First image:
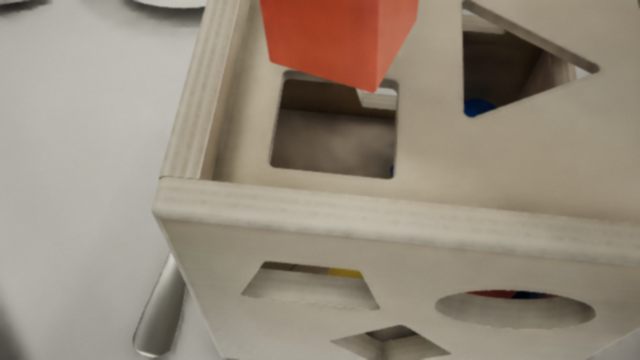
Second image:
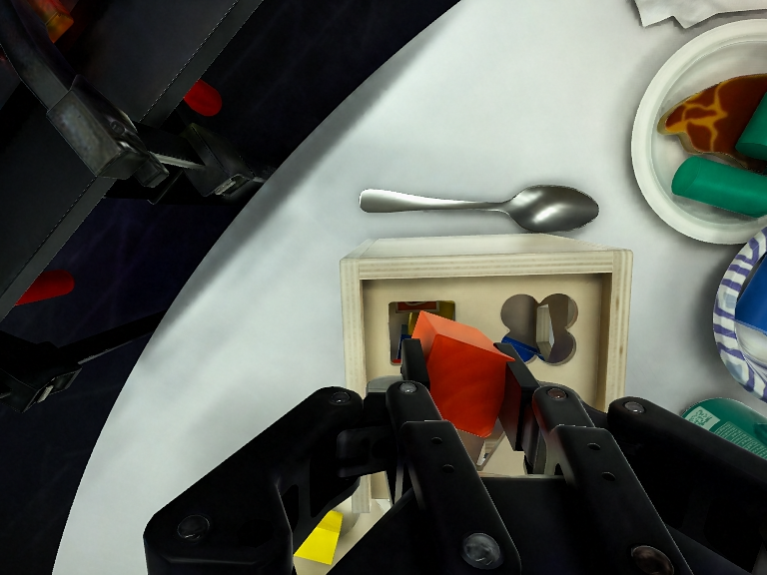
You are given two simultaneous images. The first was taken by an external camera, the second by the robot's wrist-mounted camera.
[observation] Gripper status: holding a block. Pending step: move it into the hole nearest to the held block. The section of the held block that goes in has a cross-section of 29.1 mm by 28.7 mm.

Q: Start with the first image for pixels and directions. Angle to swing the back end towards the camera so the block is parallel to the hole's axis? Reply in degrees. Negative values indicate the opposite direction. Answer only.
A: +4
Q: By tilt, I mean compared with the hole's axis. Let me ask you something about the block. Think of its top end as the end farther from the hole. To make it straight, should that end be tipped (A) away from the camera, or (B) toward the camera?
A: B
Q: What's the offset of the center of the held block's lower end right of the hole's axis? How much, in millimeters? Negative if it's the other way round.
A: +0.2
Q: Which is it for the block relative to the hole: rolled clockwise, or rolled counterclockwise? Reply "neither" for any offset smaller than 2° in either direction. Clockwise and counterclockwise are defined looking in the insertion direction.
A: clockwise
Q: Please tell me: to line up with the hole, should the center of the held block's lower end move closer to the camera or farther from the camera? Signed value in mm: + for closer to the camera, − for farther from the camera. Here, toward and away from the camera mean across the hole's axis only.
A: +7.4
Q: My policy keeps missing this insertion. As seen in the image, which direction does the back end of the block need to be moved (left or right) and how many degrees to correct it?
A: Right, 5 degrees
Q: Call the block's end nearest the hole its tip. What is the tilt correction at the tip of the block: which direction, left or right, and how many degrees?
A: Left, 5°
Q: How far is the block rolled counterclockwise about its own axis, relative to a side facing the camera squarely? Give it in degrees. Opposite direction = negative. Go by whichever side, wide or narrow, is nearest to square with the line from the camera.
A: -25
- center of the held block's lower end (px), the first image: (344, 41)
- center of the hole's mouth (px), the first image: (336, 121)
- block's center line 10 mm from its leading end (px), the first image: (343, 10)
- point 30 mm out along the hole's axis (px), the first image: (343, 48)
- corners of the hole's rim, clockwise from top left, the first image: (283, 69), (399, 80), (395, 179), (267, 166)
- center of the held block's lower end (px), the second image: (439, 348)
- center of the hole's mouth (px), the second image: (422, 333)
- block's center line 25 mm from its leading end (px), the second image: (447, 361)
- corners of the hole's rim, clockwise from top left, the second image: (388, 302), (455, 300), (455, 365), (390, 366)
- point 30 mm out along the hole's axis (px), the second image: (424, 351)
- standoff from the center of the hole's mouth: 24.6 mm
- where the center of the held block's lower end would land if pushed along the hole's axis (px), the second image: (436, 333)
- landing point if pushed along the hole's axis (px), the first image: (338, 101)
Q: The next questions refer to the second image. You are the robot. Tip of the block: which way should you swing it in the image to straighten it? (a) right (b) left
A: a
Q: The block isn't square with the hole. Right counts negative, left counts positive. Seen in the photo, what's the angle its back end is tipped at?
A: -4°
